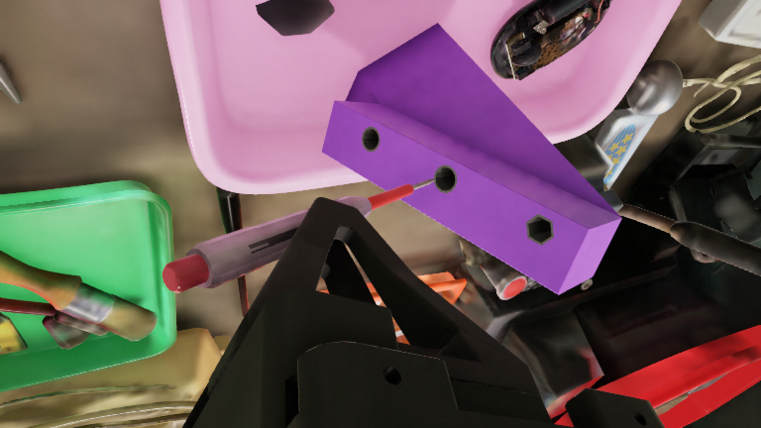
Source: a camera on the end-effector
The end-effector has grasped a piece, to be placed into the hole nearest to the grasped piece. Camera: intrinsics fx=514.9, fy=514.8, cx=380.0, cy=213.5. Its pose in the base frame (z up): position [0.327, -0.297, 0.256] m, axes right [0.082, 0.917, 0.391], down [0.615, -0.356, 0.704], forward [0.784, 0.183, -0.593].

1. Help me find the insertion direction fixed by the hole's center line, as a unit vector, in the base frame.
[0.57, 0.78, -0.25]
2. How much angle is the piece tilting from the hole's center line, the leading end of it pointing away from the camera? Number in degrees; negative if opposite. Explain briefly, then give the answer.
If it were straight, the piece would be seen about 36° from end-on
It's seen about 30° from end-on
Its tail end leans 36 - 30 = 6° closer to the camera, so its leading end points farther from the camera
So: 6
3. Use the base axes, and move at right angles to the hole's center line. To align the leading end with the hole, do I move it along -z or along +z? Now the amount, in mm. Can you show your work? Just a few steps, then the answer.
Move down in the image ≈ 0.2 mm, along [0.66, -0.26, 0.70]
Move farther from the camera ≈ -3.5 mm, along [0.48, -0.57, -0.67]
z: 0.2 × 0.7 + -3.5 × -0.67 = 2.5 mm
So: +z, 2.5 mm
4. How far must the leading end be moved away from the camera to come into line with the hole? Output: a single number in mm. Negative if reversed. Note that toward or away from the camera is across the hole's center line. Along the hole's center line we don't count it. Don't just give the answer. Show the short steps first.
Leading end at (434, 179), hole at (445, 179)
Gap along the axis ≈ 3.3 mm
Pushed straight in, it lands at (438, 179)
Its miss has a component of 6.6 px farther from the camera
Scale that way ≈ 1.87 px/mm
Offset = 6.6 / 1.87 = 3.5 mm
So: -3.5
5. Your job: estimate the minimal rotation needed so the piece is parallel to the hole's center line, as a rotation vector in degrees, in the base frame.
[8, -6, 0]
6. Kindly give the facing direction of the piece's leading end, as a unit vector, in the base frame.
[0.53, 0.73, -0.42]
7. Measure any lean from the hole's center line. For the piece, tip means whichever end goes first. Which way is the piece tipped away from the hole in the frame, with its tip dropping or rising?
rising
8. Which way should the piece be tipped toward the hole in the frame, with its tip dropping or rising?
dropping
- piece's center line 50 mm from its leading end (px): (369, 204)
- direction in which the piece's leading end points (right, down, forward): [0.55, -0.23, 0.80]
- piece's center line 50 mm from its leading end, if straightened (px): (354, 186)
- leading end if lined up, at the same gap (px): (440, 179)
